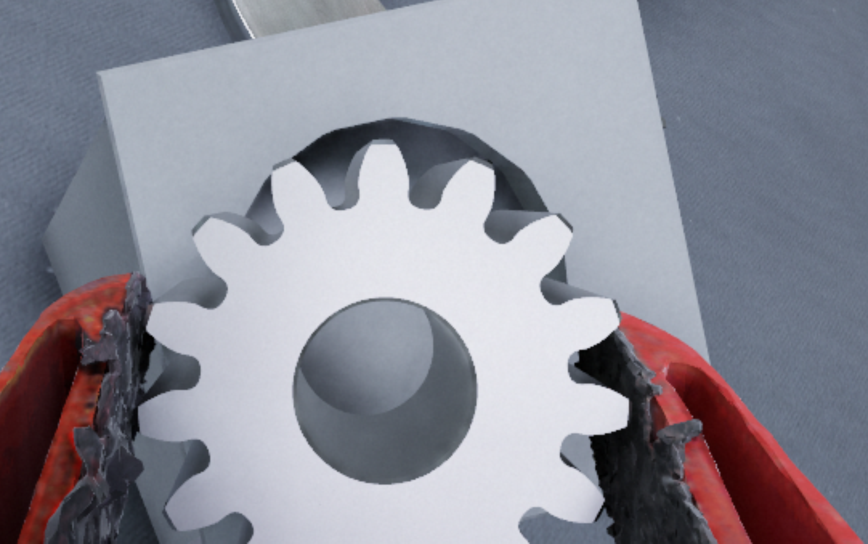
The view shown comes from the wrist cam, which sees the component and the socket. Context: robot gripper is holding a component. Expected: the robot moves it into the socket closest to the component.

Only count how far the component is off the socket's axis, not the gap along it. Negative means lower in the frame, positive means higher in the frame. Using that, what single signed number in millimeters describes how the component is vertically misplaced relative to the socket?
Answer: -2.8 mm
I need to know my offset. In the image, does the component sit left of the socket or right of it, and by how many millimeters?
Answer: Left of it, 6.2 mm
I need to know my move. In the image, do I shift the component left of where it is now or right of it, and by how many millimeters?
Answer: Right of it, 6.2 mm
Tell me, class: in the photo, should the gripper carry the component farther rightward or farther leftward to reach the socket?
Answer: It should carry it farther rightward.
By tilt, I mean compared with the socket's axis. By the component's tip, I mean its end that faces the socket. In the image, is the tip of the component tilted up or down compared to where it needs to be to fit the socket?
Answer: down
